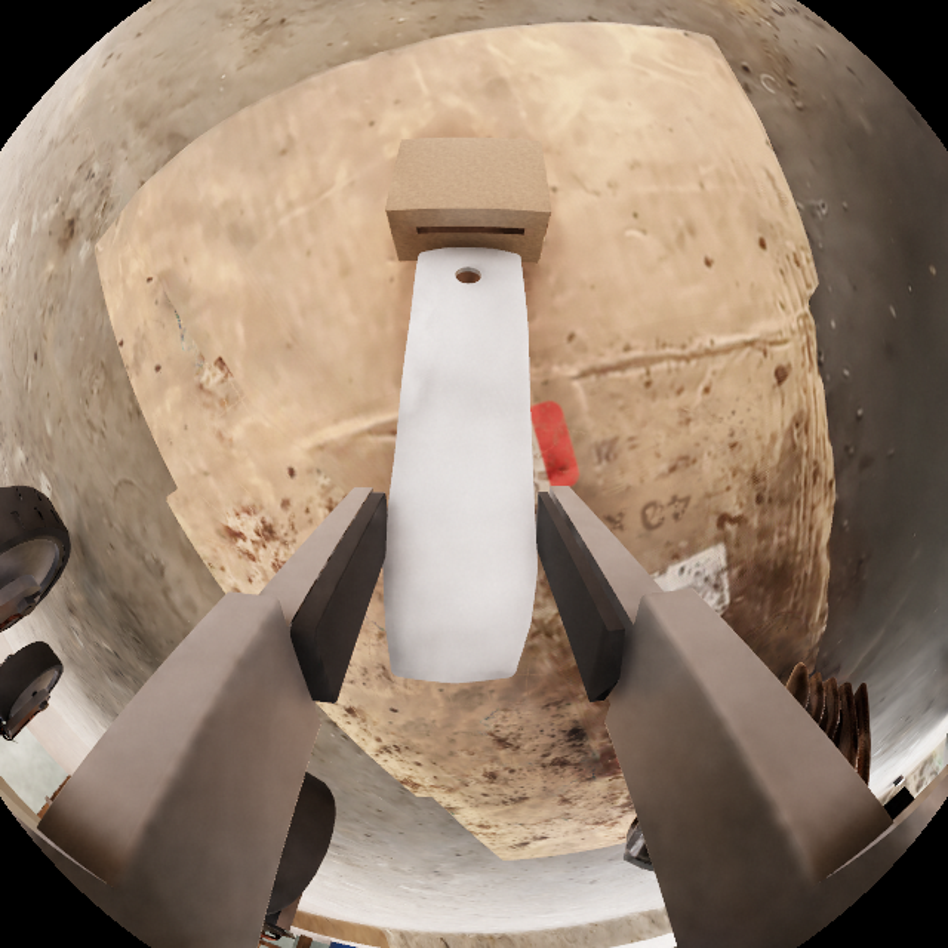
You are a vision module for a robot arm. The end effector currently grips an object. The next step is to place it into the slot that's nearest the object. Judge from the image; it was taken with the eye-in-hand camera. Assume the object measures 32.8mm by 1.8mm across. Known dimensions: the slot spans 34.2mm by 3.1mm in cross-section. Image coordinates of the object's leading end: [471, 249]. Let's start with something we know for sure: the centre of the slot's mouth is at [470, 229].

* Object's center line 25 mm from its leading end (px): [468, 299]
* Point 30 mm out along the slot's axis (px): [468, 305]
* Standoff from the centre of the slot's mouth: 3 mm
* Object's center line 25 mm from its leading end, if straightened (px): [469, 311]
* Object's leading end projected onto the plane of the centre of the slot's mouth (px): [471, 243]
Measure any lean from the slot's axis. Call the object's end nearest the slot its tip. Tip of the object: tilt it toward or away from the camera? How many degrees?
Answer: Toward, 13°
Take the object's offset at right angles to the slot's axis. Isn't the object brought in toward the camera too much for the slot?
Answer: No
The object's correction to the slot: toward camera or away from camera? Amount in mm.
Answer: Toward camera, 7 mm.
